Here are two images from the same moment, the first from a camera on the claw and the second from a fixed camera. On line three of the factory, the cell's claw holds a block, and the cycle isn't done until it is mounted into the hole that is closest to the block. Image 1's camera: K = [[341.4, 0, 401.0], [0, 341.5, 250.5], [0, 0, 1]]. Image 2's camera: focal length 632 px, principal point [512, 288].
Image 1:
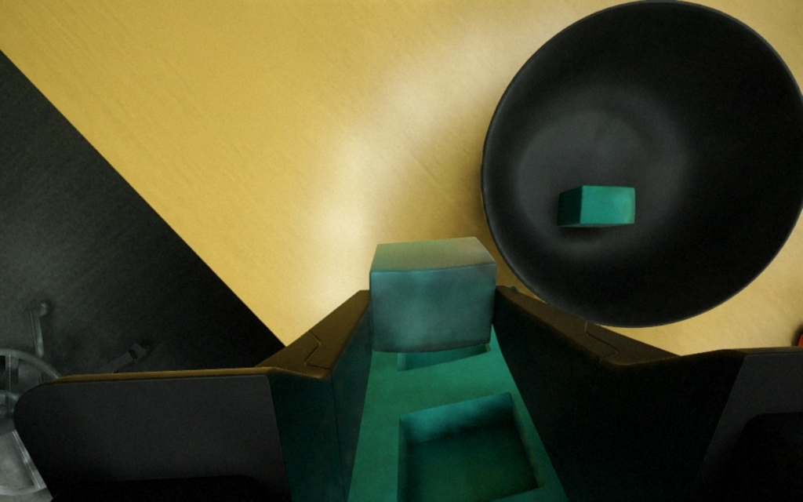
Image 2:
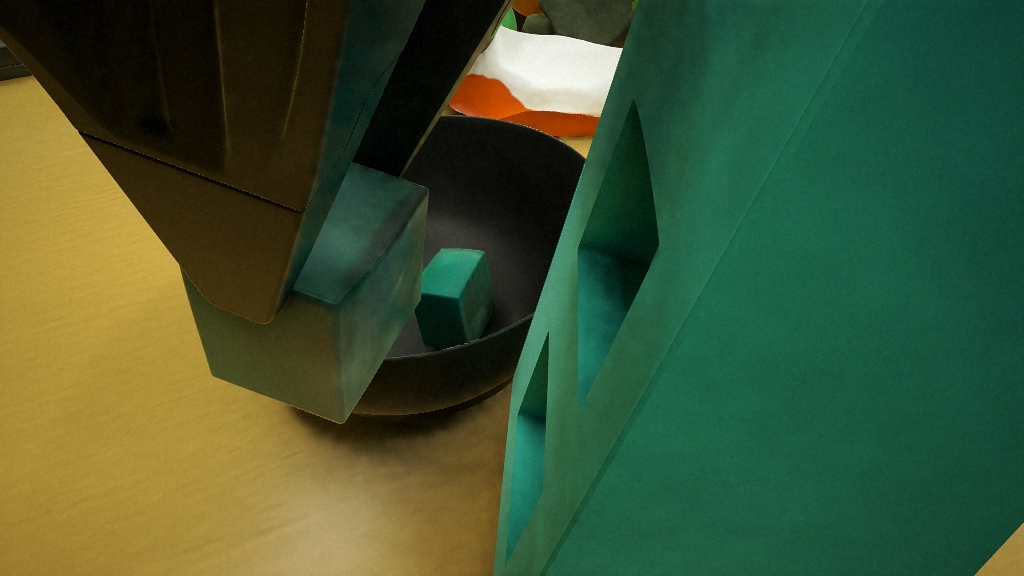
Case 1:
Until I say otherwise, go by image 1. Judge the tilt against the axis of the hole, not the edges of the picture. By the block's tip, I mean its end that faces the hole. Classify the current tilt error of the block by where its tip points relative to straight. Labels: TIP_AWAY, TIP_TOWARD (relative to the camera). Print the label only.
TIP_TOWARD
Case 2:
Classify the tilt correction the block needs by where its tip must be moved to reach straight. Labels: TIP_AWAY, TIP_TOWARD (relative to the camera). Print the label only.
TIP_AWAY
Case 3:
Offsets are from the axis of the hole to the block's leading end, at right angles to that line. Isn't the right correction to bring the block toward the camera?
Yes
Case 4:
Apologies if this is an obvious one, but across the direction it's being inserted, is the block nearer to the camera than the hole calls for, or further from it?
further
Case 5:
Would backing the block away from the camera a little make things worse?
Yes
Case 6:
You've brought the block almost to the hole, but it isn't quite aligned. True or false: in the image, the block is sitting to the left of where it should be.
True
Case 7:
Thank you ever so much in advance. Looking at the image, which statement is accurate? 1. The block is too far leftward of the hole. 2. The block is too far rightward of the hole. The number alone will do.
1
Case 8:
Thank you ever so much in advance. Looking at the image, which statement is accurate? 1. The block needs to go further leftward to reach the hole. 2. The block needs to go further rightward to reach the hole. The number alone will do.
2
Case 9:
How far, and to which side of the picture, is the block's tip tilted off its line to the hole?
12° to the left
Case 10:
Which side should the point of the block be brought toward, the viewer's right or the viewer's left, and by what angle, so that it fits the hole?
The viewer's right, 12°
